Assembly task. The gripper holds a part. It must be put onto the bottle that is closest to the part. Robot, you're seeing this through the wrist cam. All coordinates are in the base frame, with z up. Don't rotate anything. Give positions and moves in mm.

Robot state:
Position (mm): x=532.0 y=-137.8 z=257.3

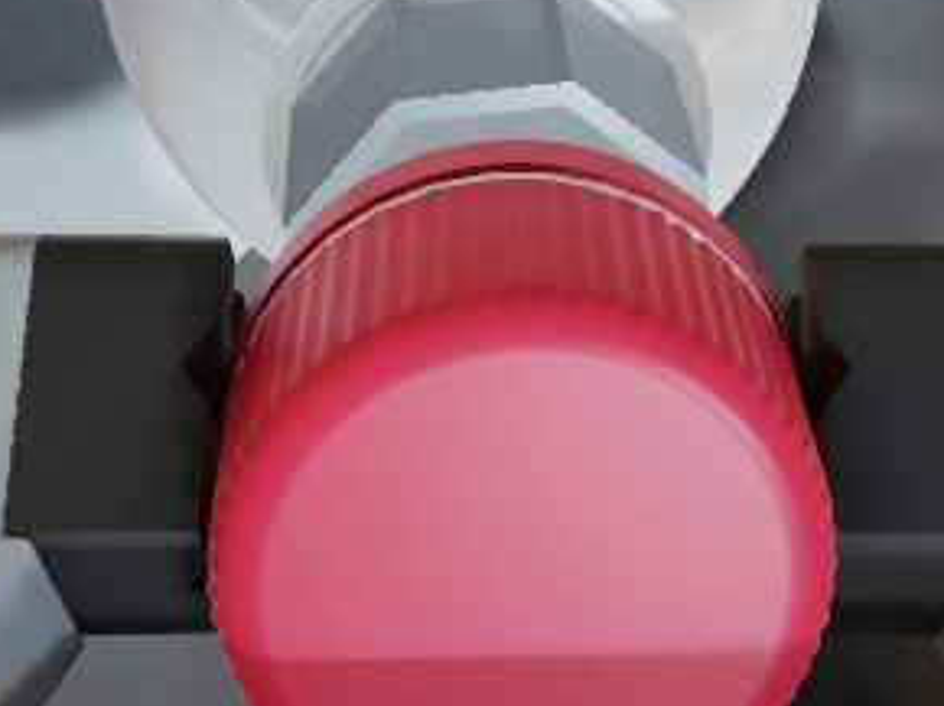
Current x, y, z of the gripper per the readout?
x=532.0 y=-137.8 z=257.3
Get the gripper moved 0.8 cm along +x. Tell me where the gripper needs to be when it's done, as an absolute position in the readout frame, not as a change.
x=540.0 y=-137.8 z=257.3
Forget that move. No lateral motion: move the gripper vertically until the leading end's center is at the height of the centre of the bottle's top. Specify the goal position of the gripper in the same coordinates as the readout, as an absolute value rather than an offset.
x=532.0 y=-137.8 z=251.2
